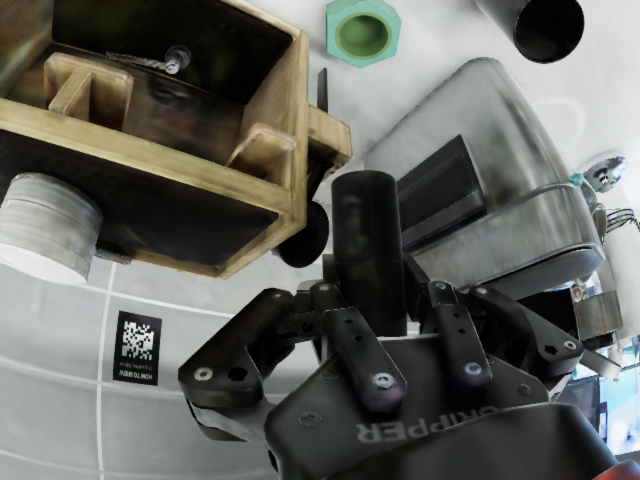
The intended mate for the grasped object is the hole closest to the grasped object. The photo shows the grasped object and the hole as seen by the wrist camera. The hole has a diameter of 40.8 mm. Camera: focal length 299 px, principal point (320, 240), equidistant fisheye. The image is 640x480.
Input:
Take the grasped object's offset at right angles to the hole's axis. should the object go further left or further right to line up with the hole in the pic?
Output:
further right

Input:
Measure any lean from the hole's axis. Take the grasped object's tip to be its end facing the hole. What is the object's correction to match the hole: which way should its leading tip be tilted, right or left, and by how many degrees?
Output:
Left, 3 degrees

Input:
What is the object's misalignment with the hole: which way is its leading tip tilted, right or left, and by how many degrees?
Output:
Right, 3 degrees

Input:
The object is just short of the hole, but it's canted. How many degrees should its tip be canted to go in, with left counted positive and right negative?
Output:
+3°

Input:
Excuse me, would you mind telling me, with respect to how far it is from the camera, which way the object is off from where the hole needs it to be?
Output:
Too far from the camera

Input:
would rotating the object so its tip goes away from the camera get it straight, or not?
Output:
yes
